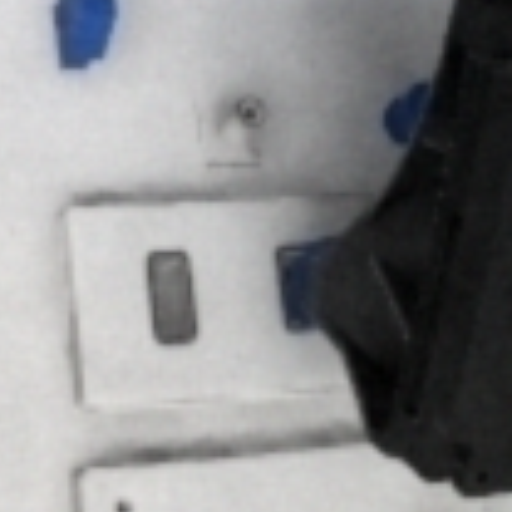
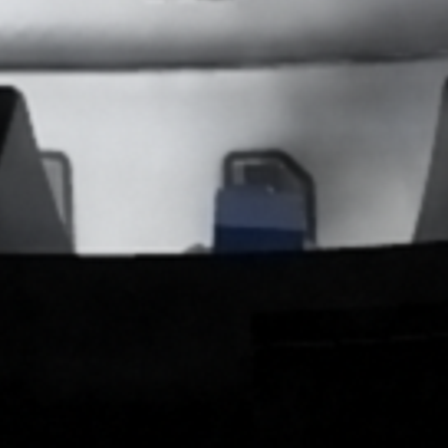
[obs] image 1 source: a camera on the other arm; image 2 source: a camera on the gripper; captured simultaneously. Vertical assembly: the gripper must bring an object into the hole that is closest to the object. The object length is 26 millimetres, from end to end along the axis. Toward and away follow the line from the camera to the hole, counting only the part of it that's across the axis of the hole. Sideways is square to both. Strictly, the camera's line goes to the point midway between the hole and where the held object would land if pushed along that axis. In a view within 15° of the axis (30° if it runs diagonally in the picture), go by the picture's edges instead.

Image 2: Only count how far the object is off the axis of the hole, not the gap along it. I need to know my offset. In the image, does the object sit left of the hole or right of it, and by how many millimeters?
Left of it, 2 mm
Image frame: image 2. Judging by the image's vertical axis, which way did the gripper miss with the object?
Down
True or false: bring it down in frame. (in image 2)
False
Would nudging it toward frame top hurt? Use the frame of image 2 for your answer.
No
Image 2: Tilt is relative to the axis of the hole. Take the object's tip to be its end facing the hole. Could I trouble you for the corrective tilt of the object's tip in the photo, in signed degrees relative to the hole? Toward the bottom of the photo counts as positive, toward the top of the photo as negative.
+10°
